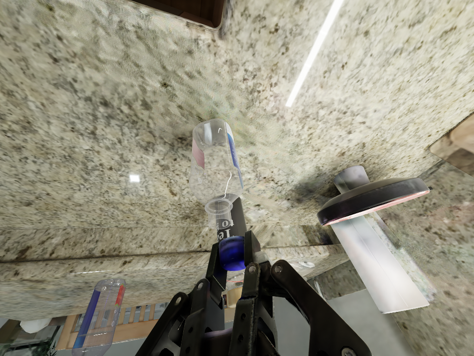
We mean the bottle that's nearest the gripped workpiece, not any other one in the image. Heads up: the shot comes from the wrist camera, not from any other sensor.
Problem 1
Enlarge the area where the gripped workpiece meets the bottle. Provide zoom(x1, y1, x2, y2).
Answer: zoom(170, 190, 270, 290)
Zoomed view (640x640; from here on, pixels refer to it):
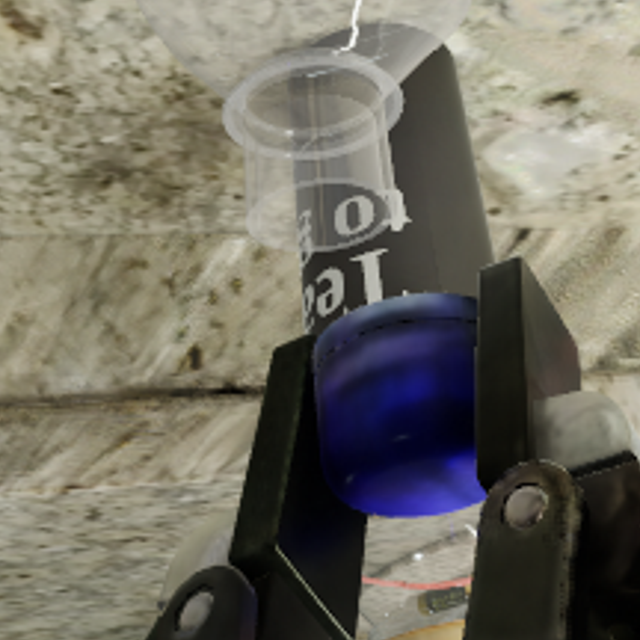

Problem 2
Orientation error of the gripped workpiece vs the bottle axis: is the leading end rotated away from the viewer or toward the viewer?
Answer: Away

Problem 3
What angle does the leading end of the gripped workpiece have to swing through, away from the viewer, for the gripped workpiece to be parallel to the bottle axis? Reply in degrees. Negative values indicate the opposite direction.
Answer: -5.4

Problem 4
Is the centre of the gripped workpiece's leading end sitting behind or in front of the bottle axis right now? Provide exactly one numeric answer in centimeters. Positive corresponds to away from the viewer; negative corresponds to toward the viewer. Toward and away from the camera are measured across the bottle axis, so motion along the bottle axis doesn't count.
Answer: -0.1

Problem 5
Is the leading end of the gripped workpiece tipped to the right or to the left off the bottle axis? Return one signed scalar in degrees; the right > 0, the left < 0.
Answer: 1.4
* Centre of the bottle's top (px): (322, 217)
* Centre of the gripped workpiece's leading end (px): (413, 344)
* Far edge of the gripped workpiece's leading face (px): (416, 389)
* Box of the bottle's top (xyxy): [245, 178, 397, 252]
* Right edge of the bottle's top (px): (398, 206)
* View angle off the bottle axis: 62.1°
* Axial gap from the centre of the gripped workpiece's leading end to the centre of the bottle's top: 2.4 cm
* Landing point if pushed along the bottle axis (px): (394, 204)
